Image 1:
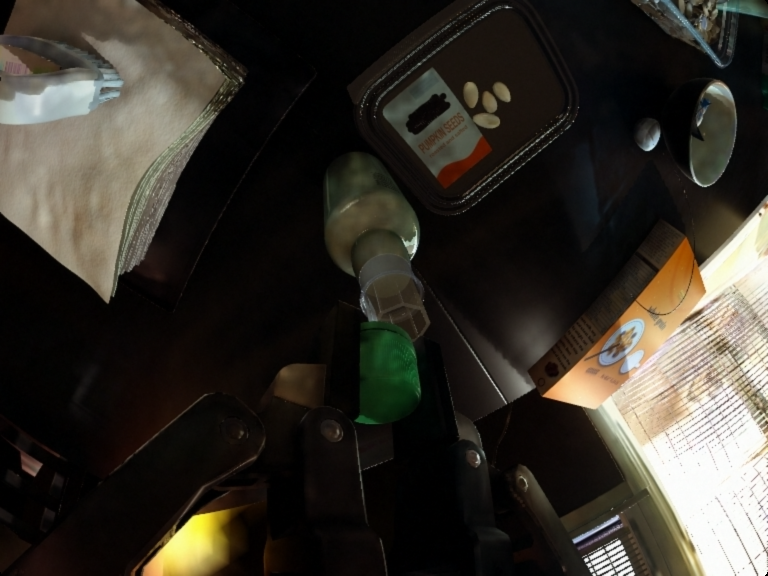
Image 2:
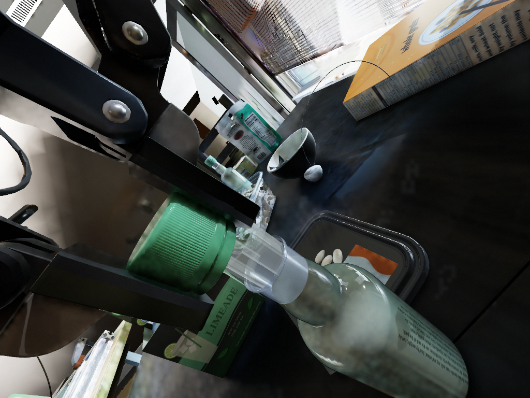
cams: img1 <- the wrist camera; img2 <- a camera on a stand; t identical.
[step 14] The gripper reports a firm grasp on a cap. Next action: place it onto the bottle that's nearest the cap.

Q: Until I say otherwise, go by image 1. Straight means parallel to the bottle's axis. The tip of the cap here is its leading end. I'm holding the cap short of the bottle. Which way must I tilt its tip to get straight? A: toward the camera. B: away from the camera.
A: A
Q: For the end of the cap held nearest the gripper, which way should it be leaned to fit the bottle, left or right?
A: right
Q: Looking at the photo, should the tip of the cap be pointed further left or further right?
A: It should be pointed further left.
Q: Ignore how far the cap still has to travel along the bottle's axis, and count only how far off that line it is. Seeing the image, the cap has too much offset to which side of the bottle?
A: The left
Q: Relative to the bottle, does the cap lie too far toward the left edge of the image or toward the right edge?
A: It lies too far toward the left edge.
